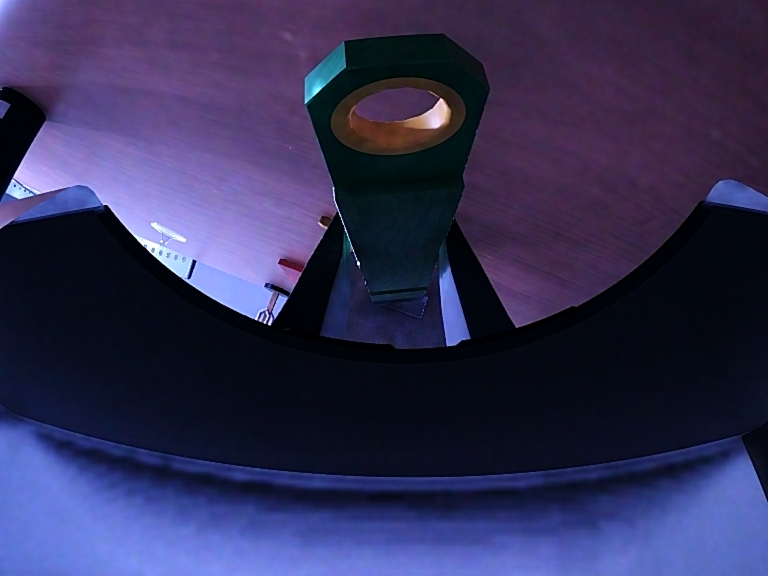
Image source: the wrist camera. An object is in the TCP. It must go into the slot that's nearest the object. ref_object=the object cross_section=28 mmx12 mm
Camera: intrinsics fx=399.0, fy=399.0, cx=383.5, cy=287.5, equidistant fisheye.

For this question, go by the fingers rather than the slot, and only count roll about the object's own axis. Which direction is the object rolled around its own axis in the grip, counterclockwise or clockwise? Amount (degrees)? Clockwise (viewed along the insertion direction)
Counterclockwise, 6°
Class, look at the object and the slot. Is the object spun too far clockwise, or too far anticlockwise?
anticlockwise
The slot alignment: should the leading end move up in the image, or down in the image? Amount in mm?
Down, 3.8 mm
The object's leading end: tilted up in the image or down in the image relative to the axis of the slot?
Up
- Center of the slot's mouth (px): (400, 299)
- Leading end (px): (397, 292)
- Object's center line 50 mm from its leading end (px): (397, 271)
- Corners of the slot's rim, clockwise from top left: (380, 280), (428, 297), (420, 318), (372, 301)
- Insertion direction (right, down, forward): [0.03, 0.24, 0.97]
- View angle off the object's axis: 11°
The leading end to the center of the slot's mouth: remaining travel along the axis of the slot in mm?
Hard to tell when looking along the axis: probably 0 to 8 mm. A look from the side would help.
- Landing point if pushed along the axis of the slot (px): (397, 292)
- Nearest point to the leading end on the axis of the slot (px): (400, 298)
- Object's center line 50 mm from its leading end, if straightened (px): (398, 266)
